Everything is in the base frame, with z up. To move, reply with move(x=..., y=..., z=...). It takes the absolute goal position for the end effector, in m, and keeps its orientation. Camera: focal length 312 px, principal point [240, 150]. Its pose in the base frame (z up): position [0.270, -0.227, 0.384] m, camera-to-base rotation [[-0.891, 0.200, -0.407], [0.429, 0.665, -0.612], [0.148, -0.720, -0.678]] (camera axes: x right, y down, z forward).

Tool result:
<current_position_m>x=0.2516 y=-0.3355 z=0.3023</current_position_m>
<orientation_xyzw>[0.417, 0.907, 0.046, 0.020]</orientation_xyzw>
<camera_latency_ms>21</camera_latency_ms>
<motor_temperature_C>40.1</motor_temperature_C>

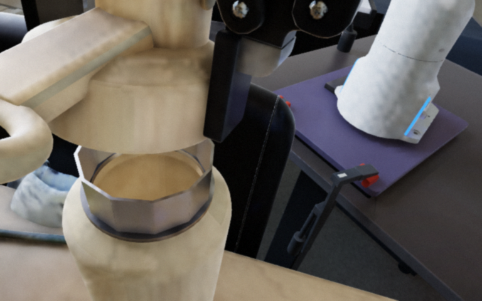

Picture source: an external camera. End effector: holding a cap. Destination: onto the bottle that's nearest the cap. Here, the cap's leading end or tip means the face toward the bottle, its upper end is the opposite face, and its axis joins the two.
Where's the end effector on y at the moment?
-0.3355 m
